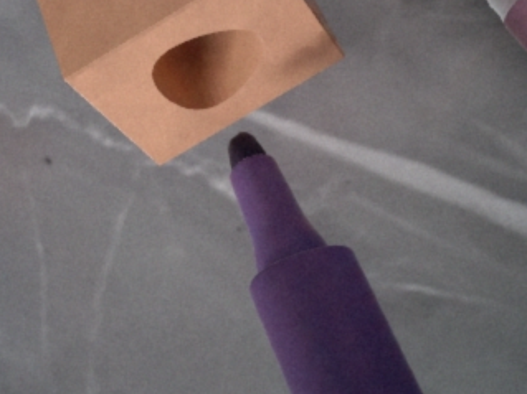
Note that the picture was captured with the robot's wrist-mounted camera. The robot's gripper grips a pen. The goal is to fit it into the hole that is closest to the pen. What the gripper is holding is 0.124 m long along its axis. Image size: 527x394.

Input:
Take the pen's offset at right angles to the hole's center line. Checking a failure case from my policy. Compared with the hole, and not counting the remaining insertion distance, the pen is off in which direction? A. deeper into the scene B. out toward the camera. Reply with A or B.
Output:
A

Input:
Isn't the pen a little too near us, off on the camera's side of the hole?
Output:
No
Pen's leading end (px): (238,132)
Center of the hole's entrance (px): (208,69)
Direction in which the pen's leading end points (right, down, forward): [-0.33, -0.72, 0.62]
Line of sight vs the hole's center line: 52 deg

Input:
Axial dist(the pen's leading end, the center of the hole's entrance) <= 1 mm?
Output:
No
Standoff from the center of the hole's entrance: 9 mm
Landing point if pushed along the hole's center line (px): (218,88)
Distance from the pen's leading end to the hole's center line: 5 mm
